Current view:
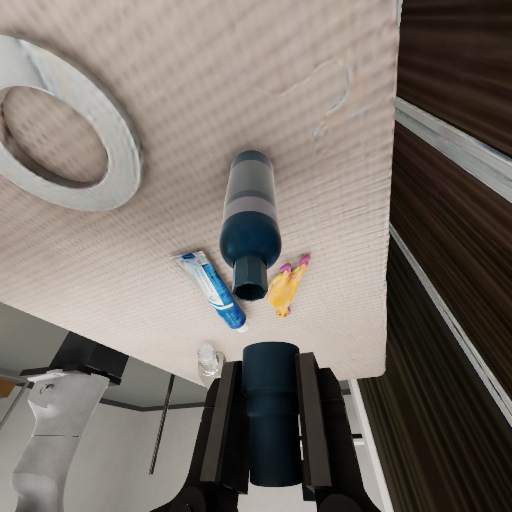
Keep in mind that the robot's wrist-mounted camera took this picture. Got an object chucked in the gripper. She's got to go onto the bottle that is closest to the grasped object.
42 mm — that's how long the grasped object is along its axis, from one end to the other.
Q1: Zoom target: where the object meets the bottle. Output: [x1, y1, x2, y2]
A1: [100, 170, 380, 450]
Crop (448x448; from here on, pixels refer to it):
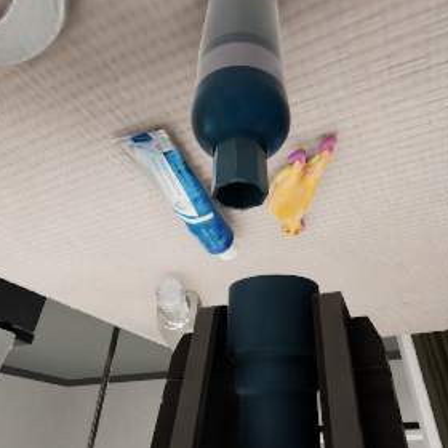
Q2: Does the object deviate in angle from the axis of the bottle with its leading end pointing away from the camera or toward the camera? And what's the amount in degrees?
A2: toward, 5 deg
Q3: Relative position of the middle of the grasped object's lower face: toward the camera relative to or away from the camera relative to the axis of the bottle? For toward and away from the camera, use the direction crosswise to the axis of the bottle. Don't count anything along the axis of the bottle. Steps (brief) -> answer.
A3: Leading end at x=273, y=286, bottle at x=239, y=195
Gap along the axis ≈ 28.4 mm
Pushed straight on, it lands at x=268, y=198
Its miss has a component of 3.6 px away from the camera
Scale that way ≈ 1.69 px/mm
Offset = 3.6 / 1.69 = 2.1 mm
=> away
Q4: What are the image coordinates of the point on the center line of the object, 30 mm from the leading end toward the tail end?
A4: x=283, y=426
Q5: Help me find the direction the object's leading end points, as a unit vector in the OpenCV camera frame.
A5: [-0.03, -0.79, 0.61]
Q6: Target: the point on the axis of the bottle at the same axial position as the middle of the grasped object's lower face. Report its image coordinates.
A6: x=238, y=284
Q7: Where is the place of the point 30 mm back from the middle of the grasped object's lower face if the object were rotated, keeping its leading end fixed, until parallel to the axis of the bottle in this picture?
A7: x=281, y=426
